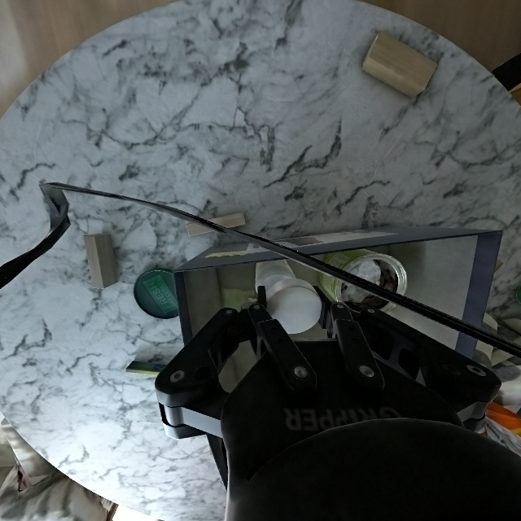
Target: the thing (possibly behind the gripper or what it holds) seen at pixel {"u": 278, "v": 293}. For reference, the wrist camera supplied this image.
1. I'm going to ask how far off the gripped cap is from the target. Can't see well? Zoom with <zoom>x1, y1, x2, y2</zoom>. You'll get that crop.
<zoom>220, 260, 330, 370</zoom>
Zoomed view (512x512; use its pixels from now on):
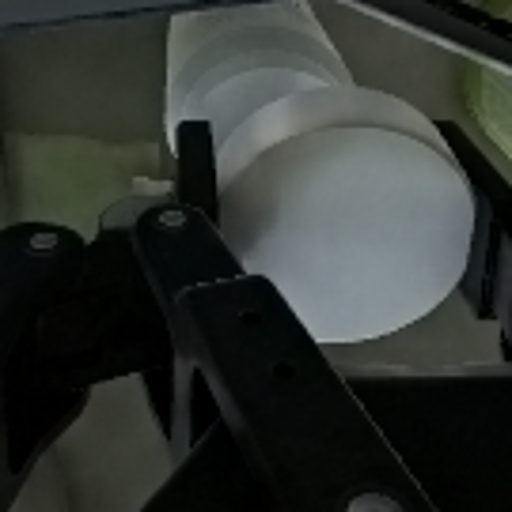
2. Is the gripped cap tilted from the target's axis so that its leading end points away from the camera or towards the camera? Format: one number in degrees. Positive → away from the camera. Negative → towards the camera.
-6
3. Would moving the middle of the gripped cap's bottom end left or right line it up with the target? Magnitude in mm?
Left, 8.5 mm
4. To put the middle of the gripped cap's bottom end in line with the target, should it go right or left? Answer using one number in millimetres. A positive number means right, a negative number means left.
-8.5
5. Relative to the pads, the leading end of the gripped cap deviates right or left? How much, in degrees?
0°
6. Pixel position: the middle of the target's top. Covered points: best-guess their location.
(272, 155)
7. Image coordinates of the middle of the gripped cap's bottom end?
(330, 196)
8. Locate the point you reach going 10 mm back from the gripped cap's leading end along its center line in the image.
(340, 229)
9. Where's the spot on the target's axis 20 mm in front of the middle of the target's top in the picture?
(284, 201)
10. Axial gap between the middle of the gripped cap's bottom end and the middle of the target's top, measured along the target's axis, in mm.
23.3 mm
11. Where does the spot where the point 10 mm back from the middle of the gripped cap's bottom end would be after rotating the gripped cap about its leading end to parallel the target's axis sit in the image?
(340, 224)
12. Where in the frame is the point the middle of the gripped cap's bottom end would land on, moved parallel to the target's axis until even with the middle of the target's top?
(310, 143)
